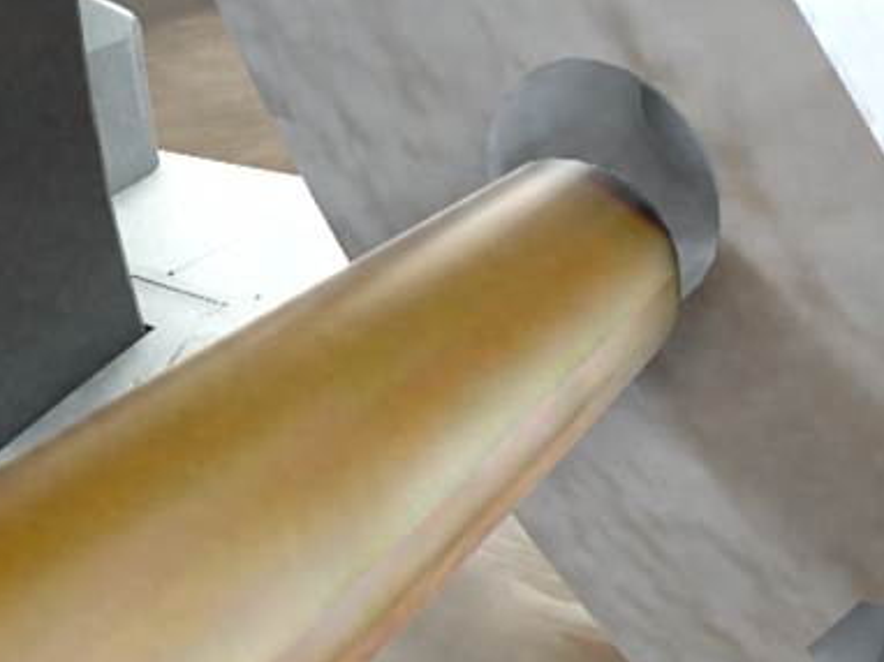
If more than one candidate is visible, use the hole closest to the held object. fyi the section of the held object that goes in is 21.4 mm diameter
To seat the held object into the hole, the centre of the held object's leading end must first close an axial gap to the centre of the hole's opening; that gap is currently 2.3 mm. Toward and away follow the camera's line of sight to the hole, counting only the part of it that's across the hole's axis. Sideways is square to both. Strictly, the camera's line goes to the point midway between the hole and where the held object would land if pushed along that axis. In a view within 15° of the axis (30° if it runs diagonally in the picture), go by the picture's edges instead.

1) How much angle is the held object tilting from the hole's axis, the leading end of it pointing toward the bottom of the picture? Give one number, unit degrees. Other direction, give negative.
0

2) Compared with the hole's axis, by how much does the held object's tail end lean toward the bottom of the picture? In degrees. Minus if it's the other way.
0

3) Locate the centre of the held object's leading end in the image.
(597, 251)

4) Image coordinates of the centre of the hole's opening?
(594, 192)

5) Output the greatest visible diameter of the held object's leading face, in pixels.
203 px

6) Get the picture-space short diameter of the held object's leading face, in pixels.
149 px

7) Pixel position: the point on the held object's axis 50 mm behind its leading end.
(152, 589)

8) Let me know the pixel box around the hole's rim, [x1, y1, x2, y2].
[486, 58, 720, 314]

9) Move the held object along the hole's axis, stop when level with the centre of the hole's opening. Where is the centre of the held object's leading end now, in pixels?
(610, 242)

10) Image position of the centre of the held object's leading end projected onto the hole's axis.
(581, 200)
